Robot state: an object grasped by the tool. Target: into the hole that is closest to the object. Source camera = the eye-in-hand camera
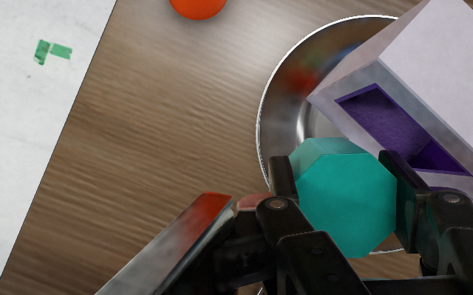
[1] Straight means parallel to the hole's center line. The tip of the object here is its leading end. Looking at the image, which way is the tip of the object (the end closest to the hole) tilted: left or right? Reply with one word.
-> right
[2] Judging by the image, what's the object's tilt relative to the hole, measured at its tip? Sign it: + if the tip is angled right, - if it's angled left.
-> 4°
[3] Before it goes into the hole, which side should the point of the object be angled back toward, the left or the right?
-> It should be angled back toward the left.
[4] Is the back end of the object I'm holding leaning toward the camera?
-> No.
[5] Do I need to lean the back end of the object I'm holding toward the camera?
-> Yes.
